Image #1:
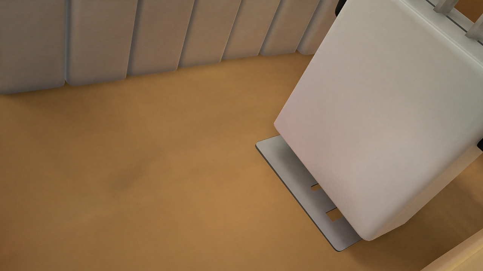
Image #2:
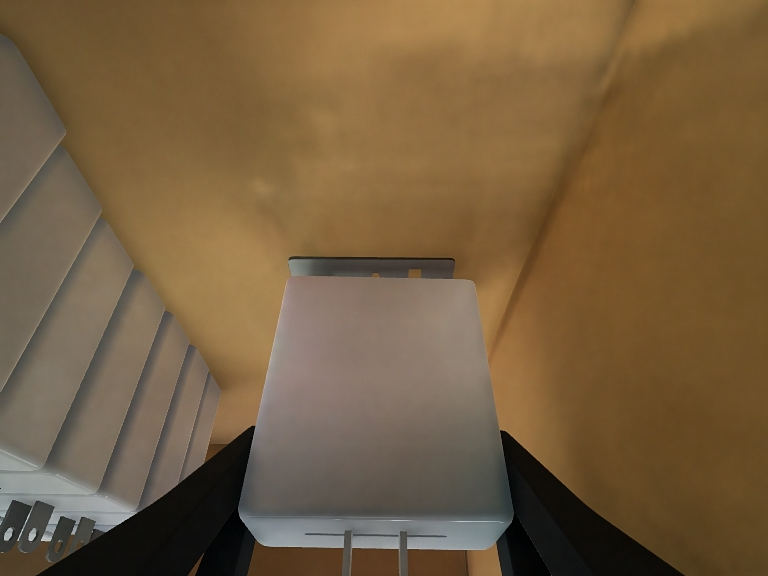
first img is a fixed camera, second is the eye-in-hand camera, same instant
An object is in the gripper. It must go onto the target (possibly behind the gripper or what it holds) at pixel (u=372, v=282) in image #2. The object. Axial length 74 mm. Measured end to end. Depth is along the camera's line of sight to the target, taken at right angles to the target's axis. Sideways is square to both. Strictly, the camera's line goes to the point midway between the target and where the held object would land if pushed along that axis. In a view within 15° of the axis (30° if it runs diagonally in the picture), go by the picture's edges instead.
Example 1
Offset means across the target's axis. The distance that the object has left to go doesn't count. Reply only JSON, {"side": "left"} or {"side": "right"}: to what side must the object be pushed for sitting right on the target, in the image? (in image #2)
{"side": "left"}

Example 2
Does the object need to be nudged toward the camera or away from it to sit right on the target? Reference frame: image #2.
Away from it

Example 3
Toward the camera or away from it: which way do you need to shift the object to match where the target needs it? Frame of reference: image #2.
Away

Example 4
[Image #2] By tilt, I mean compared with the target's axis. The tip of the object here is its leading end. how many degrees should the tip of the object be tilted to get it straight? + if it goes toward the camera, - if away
+5°

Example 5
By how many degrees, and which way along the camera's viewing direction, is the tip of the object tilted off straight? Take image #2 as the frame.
5° away from the camera
